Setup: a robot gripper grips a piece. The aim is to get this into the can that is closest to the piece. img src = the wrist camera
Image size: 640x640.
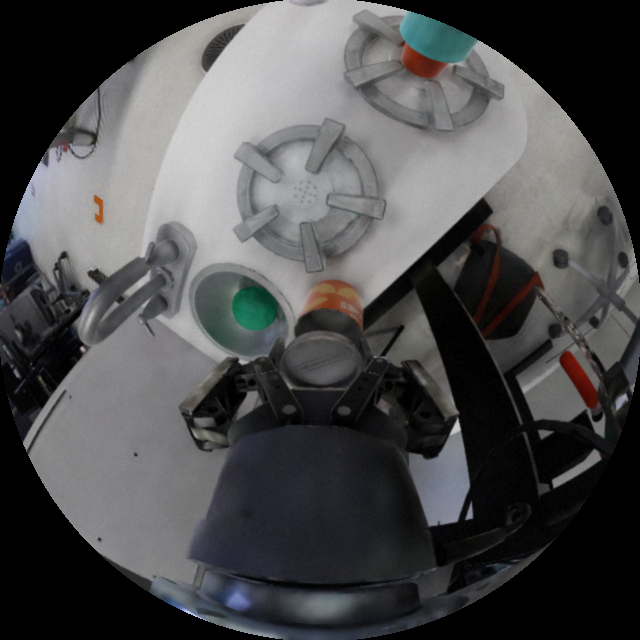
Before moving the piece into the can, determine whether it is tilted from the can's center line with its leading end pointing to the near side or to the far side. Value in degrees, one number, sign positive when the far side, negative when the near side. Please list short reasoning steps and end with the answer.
Leading end at (321, 360)
10 mm back along its center line: (321, 369)
If it were straight, that would be at (319, 370)
The difference has a component of 0.7 px to the near side
At about 0.82 px/mm, that's 0.7 / 0.82 = 0.9 mm
Its rear end leans asin(0.9 / 10) = 5° that way, so its leading end points to the far side
Answer: +5
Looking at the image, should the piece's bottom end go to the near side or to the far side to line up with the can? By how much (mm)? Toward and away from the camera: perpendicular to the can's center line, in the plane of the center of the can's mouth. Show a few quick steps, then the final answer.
Leading end at (321, 360), can at (327, 337)
Gap along the axis ≈ 33.6 mm
Pushed straight in, it lands at (327, 334)
Its miss has a component of 2.8 px to the near side
Scale that way ≈ 0.81 px/mm
Offset = 2.8 / 0.81 = 3.5 mm
Answer: 3.5 mm to the far side
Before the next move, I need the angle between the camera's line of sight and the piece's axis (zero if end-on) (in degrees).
44
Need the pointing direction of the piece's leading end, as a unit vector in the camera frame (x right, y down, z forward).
[0.01, -0.55, 0.84]
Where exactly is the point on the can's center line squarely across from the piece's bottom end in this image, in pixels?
(322, 363)
